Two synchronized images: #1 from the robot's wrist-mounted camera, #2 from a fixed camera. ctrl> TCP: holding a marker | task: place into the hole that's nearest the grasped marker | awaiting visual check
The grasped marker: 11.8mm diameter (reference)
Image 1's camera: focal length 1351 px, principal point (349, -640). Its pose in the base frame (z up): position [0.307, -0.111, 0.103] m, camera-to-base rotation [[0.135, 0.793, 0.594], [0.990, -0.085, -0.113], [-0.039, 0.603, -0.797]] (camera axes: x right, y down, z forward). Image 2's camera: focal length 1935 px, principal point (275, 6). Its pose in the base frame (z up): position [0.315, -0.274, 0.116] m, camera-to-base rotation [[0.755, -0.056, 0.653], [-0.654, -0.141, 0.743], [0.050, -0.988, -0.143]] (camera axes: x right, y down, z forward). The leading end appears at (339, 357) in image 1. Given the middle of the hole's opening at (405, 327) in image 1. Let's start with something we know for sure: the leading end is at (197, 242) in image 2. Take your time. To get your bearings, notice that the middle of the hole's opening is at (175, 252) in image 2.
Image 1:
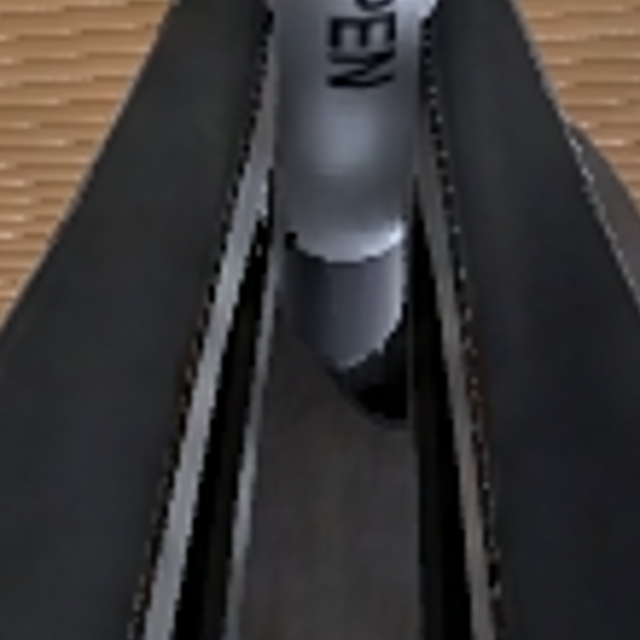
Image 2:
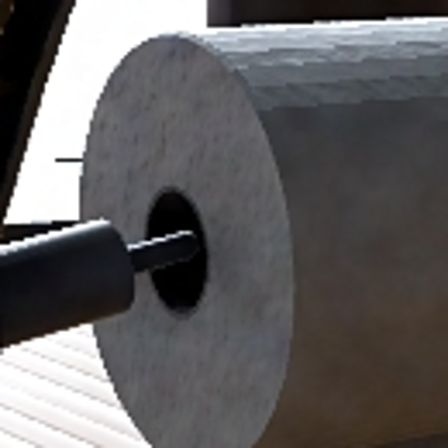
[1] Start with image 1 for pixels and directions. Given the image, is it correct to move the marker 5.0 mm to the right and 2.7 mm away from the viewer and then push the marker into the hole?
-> Not yet. Swing the marker's tail end 9 degrees toward the viewer, pivoting on its leading end. Then make that move, and push it straight in.
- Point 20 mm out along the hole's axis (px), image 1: (415, 225)
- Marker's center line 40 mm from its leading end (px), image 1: (353, 30)
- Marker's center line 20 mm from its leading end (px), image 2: (12, 295)
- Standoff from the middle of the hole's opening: 0.6 mm
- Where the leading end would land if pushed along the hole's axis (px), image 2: (202, 241)
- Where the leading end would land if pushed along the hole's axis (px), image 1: (339, 359)

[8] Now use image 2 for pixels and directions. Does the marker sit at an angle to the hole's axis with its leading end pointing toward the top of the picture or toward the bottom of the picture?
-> Up
